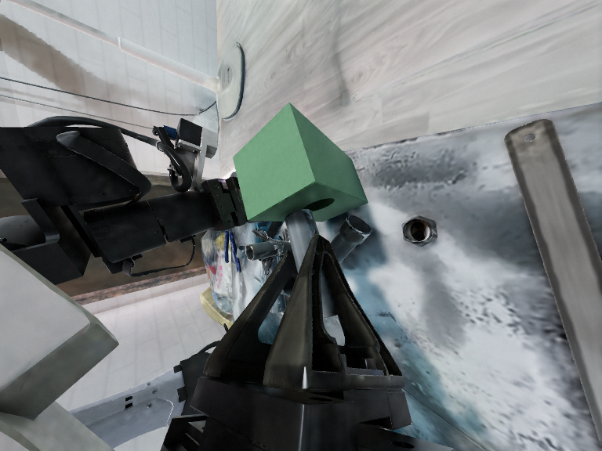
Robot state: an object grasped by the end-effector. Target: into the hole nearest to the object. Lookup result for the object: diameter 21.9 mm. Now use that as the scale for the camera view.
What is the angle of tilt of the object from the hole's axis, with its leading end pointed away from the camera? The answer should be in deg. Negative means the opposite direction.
8.4
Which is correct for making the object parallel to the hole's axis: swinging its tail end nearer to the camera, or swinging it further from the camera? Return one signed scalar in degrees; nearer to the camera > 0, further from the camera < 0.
-8.4
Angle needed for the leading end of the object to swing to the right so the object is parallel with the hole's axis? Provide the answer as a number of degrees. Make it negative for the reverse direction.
-0.5
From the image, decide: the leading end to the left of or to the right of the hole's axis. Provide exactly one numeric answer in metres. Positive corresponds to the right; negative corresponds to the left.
-0.017
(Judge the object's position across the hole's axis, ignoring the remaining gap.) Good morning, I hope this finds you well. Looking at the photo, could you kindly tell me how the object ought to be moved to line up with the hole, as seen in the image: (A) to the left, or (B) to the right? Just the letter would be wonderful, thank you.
B
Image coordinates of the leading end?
(298, 214)
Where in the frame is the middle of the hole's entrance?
(318, 205)
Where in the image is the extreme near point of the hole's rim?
(317, 200)
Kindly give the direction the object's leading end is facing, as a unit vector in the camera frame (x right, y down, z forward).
[-0.25, -0.91, 0.33]
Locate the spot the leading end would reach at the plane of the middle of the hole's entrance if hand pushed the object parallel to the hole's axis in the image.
(297, 211)
